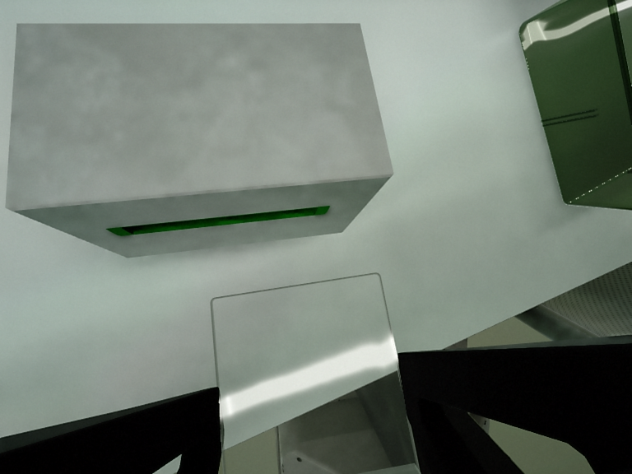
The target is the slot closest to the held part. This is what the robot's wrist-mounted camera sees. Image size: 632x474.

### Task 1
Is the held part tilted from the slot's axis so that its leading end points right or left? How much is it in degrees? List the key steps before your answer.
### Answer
Leading end at (296, 284)
30 mm back along its center line: (311, 393)
If it were straight, that would be at (311, 393)
The difference has a component of 0.1 px left
At about 3.64 px/mm, that's 0.1 / 3.64 = 0.0 mm
Its rear end leans asin(0.0 / 30) = 0° that way
So: 0°
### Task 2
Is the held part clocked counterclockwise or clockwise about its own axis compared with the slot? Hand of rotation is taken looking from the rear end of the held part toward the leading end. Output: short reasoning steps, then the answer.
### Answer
Across its leading end, its midline runs from (211, 298) to (378, 272)
Matched to the slot, that would run from (208, 297) to (375, 273)
So it's rolled about 7° counterclockwise
So: counterclockwise
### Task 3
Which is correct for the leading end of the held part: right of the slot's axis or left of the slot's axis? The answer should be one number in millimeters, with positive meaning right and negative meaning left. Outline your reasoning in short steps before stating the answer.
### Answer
Leading end at (296, 284), slot at (226, 220)
Gap along the axis ≈ 22.5 mm
Pushed straight in, it lands at (285, 212)
Its miss has a component of 60.1 px right
Scale that way ≈ 3.29 px/mm
Offset = 60.1 / 3.29 = 18.3 mm
So: 18.3
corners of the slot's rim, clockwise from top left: (120, 227), (318, 207), (314, 214), (132, 234)
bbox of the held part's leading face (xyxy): [210, 271, 378, 298]
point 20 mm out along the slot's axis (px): (232, 285)
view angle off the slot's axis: 73°
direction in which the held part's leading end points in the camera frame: [-0.15, -0.96, 0.22]
